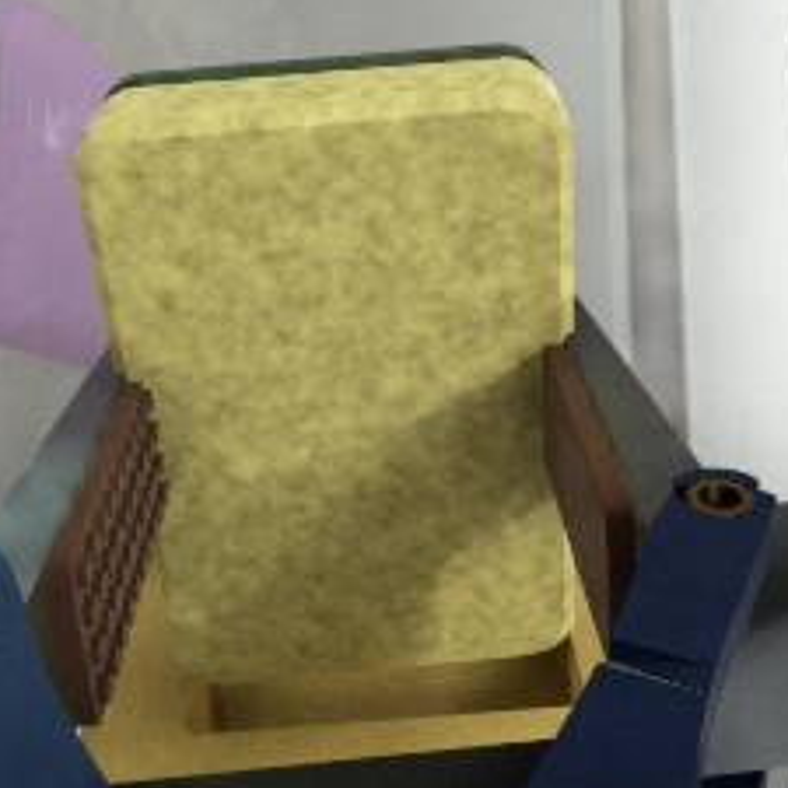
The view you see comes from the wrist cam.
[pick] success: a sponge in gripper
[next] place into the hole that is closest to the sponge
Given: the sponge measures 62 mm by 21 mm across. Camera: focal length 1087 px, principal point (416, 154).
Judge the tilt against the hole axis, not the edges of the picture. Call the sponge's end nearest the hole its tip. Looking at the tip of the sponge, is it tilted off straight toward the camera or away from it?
Away
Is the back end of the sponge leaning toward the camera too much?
Yes
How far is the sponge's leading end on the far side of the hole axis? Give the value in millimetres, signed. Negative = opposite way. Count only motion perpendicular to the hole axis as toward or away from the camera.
+2.2
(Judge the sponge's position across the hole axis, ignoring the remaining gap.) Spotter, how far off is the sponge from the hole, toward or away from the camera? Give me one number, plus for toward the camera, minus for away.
-2.2 mm
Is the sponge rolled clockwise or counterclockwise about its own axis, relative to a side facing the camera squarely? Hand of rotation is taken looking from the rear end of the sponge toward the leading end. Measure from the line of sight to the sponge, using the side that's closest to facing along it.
Clockwise
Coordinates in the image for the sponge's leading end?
(378, 625)
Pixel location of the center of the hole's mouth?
(385, 672)
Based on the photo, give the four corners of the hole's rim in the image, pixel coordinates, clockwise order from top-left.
(204, 643), (566, 615), (588, 704), (180, 736)
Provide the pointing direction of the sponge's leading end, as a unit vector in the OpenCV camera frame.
[0.06, 0.91, 0.41]
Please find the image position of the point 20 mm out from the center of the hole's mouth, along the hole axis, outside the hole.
(376, 563)
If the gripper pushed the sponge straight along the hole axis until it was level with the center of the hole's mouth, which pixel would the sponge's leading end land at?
(381, 663)
